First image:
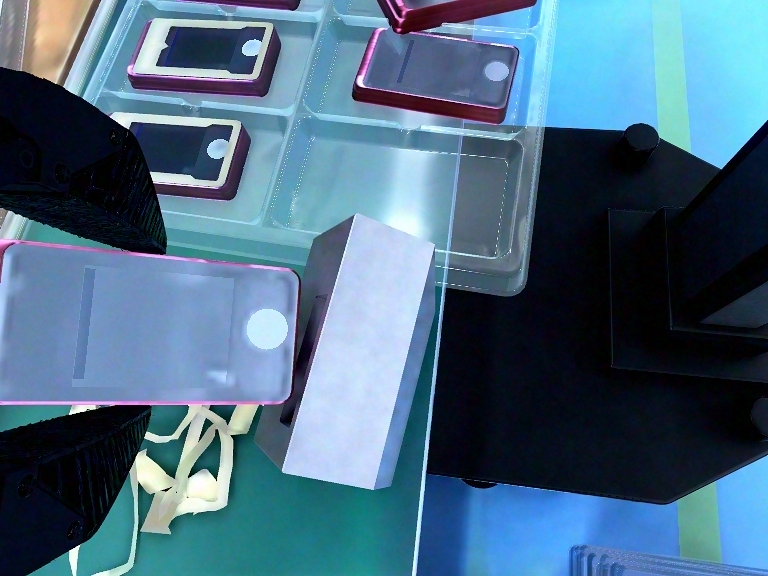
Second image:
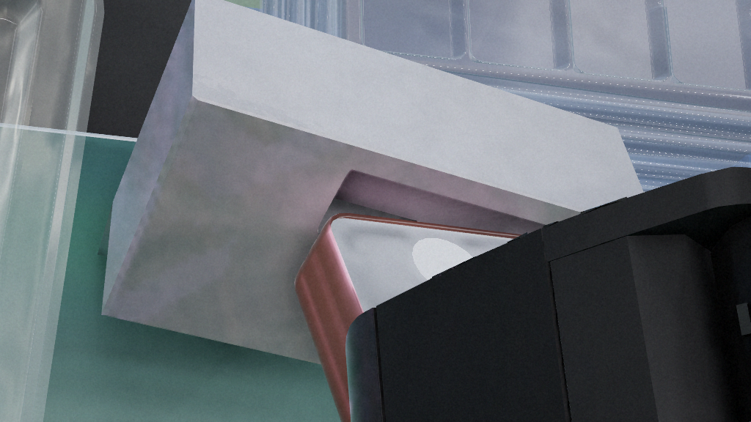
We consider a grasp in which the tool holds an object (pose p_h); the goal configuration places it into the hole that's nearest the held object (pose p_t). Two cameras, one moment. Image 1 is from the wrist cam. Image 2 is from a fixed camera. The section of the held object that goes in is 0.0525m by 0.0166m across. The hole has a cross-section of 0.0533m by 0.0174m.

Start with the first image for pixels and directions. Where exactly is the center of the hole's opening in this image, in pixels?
(303, 358)

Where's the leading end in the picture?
(293, 335)

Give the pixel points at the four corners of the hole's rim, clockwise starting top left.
(315, 295), (328, 293), (289, 428), (279, 421)

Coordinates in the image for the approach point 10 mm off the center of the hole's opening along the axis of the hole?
(279, 351)

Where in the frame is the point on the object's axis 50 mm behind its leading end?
(157, 328)

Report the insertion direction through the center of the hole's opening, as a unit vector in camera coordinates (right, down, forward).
[0.88, 0.31, 0.36]

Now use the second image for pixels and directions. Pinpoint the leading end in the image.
(419, 252)

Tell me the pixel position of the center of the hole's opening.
(452, 234)

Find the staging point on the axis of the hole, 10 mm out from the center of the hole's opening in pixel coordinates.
(460, 268)

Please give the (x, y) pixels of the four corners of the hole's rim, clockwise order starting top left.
(349, 168), (586, 236), (545, 294), (314, 233)

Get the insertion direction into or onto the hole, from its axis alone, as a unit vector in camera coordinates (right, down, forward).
[-0.10, -0.65, 0.75]

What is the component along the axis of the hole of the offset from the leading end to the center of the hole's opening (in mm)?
6.0 mm

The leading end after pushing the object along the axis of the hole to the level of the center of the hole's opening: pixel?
(415, 232)

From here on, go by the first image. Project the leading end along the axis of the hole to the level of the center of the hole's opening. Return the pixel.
(307, 339)

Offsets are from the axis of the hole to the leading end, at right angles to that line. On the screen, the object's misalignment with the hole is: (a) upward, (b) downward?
(a) upward

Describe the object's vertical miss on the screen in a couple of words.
Too far up

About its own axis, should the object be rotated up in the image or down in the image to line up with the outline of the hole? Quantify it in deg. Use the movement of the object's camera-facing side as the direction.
up, 1°

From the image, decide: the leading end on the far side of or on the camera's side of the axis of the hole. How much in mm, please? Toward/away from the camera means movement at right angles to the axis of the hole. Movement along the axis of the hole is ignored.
far side, 2.1 mm

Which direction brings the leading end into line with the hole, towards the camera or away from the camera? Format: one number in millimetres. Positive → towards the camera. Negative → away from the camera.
2.1

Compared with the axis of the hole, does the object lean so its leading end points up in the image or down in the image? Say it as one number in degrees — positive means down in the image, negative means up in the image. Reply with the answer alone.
-13

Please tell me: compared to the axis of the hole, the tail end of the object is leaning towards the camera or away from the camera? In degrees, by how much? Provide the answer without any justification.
towards, 1°

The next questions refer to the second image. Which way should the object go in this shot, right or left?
It should go right.

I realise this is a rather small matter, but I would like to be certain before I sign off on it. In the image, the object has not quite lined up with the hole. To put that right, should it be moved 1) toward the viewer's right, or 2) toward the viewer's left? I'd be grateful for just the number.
1
